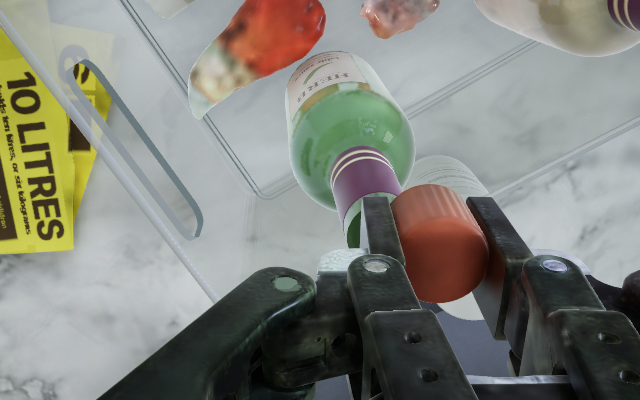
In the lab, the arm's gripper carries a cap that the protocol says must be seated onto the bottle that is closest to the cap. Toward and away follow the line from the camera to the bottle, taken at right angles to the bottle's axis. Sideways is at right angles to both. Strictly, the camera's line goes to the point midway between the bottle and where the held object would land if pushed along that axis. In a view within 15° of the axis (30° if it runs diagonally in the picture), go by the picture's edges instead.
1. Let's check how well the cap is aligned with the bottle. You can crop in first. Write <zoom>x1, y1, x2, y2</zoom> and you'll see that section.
<zoom>300, 100, 520, 320</zoom>
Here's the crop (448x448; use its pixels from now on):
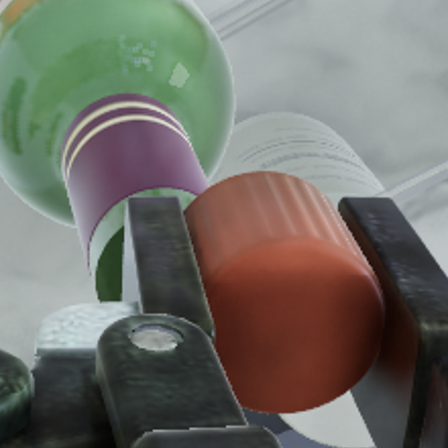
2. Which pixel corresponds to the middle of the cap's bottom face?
(256, 253)
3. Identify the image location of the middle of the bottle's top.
(167, 276)
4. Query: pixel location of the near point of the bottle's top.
(140, 215)
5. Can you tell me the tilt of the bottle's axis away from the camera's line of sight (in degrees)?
28
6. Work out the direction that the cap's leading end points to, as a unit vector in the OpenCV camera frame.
[-0.01, -0.39, 0.92]
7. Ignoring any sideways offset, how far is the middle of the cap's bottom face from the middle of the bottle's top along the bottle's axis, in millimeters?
8.2 mm
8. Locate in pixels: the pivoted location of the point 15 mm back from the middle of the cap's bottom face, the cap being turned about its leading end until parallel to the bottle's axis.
(284, 306)
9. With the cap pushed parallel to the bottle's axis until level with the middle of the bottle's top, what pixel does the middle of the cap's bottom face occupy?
(243, 228)
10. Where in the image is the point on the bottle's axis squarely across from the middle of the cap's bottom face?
(177, 303)
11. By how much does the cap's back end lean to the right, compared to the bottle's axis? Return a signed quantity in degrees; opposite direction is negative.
-3
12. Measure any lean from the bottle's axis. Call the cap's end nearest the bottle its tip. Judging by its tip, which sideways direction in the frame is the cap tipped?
Right
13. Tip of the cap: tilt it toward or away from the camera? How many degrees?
Toward, 2°
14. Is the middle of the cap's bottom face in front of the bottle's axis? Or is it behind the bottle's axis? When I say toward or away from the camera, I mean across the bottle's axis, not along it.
In front
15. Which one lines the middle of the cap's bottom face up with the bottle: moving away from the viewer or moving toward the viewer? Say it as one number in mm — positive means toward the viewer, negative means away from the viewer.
-2.3
